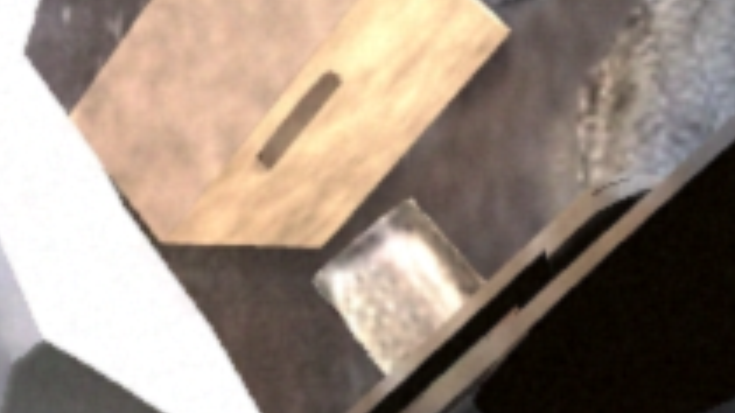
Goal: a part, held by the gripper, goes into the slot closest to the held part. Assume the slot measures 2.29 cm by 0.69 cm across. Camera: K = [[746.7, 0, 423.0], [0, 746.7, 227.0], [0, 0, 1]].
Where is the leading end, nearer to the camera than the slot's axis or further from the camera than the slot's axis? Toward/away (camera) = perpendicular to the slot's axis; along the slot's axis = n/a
Further

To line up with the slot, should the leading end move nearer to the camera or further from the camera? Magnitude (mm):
Nearer, 8.0 mm

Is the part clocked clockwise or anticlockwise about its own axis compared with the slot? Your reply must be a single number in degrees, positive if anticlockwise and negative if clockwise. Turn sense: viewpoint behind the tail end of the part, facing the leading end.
-20

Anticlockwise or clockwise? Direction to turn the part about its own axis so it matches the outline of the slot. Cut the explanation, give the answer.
Anticlockwise

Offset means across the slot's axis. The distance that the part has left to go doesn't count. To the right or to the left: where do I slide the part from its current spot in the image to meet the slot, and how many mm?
To the right, 4.5 mm

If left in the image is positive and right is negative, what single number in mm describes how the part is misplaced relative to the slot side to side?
+4.5 mm
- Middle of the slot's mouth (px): x=294, y=124
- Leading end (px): x=363, y=241
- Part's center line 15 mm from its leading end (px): x=416, y=305
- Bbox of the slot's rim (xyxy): [247, 70, 342, 174]
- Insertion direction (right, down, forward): [-0.64, -0.70, 0.31]
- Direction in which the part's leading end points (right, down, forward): [-0.62, -0.71, 0.32]
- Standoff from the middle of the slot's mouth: 21.5 mm
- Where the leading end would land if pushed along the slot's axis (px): x=290, y=158
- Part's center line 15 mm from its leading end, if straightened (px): x=418, y=304
